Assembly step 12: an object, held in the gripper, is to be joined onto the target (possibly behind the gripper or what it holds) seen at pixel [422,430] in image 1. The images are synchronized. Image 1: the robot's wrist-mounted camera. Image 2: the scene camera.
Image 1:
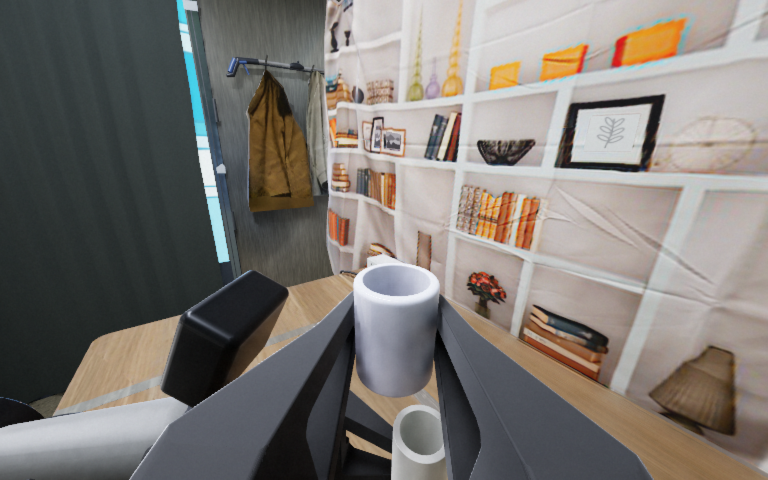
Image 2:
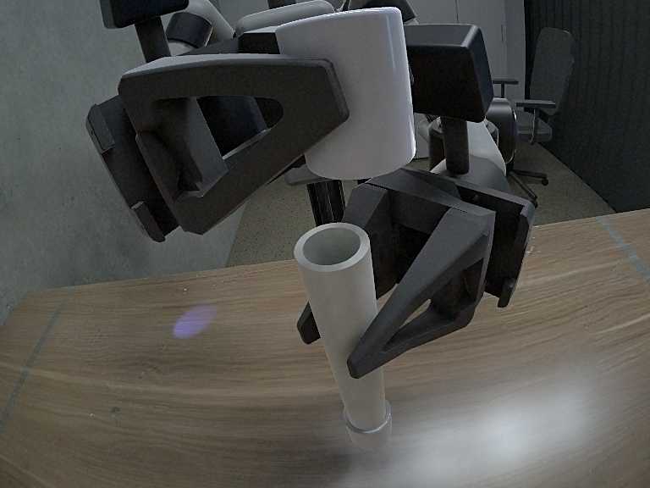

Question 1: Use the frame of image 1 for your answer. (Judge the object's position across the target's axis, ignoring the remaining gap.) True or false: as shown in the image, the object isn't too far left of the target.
False
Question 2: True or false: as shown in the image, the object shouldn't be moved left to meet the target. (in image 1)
True
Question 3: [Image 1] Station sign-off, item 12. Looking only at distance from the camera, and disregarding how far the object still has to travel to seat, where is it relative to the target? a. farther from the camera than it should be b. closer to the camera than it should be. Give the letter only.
a
